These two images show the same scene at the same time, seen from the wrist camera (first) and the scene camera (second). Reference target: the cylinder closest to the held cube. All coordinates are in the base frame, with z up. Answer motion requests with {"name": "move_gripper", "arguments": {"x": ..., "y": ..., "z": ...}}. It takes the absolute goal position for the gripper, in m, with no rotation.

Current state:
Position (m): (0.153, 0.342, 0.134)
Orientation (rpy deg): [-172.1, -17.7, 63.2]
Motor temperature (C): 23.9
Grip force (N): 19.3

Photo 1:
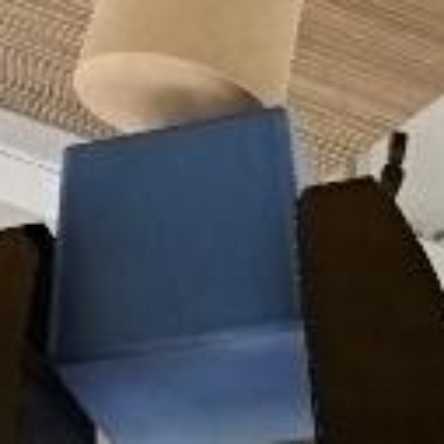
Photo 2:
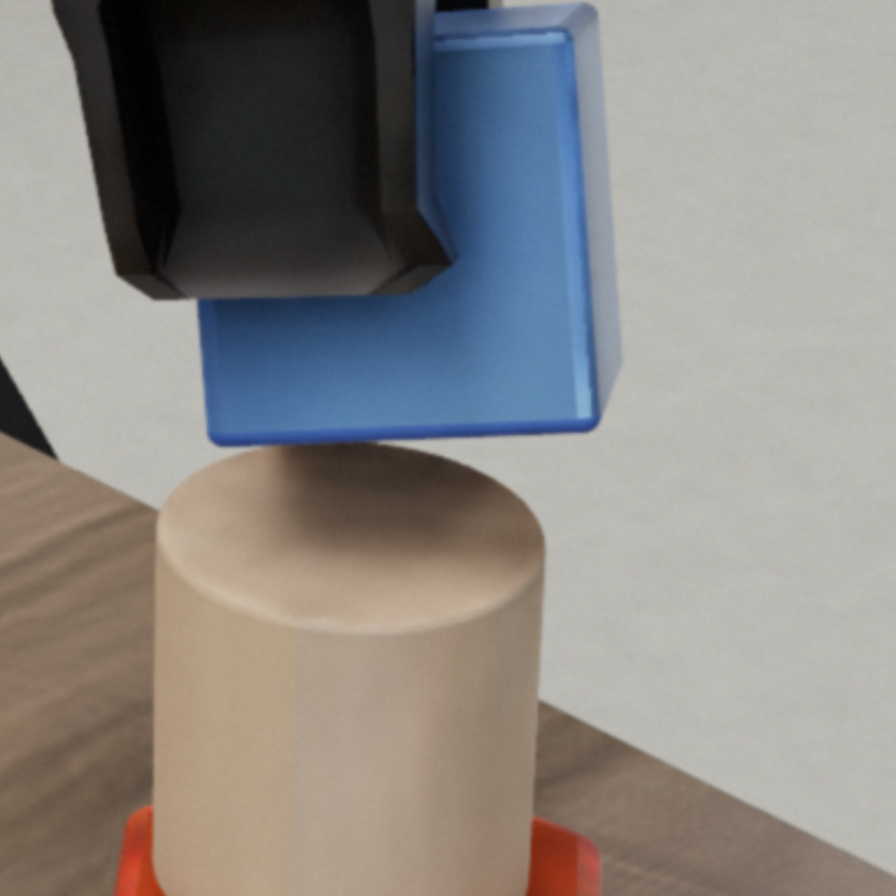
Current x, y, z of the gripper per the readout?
(0.153, 0.342, 0.134)
